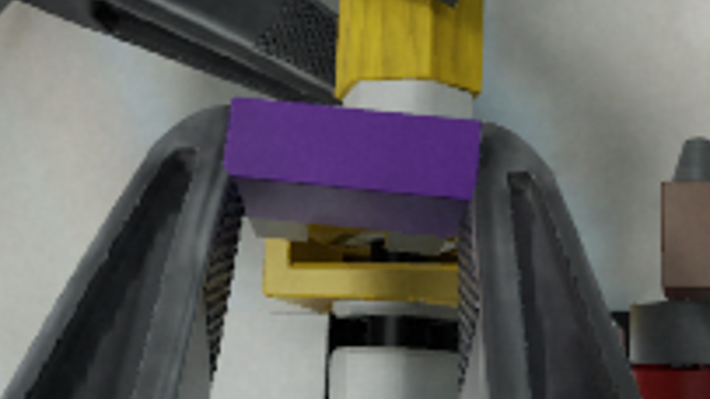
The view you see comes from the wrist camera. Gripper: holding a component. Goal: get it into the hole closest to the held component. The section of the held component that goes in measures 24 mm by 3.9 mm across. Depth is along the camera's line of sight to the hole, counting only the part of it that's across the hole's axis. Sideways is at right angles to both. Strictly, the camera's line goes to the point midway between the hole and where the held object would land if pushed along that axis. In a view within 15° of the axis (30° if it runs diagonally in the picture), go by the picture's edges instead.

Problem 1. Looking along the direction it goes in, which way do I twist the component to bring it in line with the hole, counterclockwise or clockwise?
Twist it 2° counterclockwise.
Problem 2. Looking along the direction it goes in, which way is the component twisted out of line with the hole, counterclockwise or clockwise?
It's twisted 2° clockwise out of line.
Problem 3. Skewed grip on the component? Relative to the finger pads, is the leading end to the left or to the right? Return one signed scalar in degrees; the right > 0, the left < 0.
0
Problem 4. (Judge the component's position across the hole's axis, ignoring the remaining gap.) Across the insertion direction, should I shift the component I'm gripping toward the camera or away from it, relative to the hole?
I should shift it toward the camera.
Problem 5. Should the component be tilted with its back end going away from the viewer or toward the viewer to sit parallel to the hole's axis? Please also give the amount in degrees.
Away, 14 deg
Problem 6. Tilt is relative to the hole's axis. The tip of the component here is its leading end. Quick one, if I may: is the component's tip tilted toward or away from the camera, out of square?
Away
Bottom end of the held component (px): (347, 236)
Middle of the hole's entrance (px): (374, 244)
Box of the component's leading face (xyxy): [261, 217, 434, 255]
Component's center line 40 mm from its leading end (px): (352, 154)
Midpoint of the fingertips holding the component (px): (352, 155)
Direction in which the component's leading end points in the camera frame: [0.00, 0.24, 0.97]
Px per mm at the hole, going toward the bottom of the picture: 7.4
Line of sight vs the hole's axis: 18 deg
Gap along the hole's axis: 6 mm
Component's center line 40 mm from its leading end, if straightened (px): (228, 173)
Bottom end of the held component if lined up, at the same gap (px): (362, 238)
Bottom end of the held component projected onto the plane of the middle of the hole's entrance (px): (360, 243)
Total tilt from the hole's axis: 18 deg
